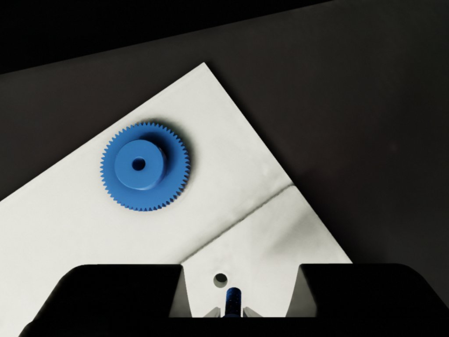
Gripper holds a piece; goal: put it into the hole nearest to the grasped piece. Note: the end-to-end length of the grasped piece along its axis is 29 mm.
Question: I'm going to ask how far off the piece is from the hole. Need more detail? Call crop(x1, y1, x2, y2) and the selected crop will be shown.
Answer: crop(180, 237, 280, 337)
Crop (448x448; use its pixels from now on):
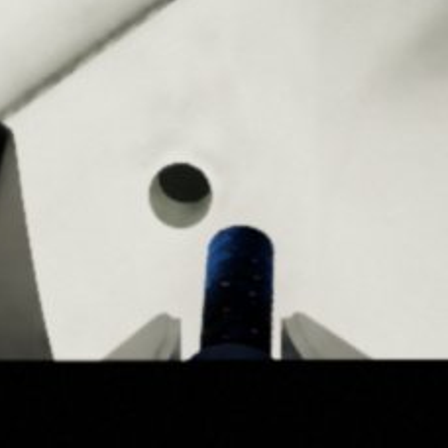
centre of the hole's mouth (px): (180, 195)
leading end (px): (241, 248)
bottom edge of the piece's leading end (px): (241, 275)
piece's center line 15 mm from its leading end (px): (235, 346)
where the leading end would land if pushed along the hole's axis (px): (244, 196)

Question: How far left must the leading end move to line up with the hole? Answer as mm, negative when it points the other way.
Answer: 9

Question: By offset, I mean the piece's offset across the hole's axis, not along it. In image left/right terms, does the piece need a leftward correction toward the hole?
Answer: Yes

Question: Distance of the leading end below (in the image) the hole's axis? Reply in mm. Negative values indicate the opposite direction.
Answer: 0

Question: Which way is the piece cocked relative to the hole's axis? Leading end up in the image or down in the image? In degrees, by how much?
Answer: up, 28°

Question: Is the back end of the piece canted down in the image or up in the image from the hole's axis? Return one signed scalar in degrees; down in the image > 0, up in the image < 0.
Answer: 28
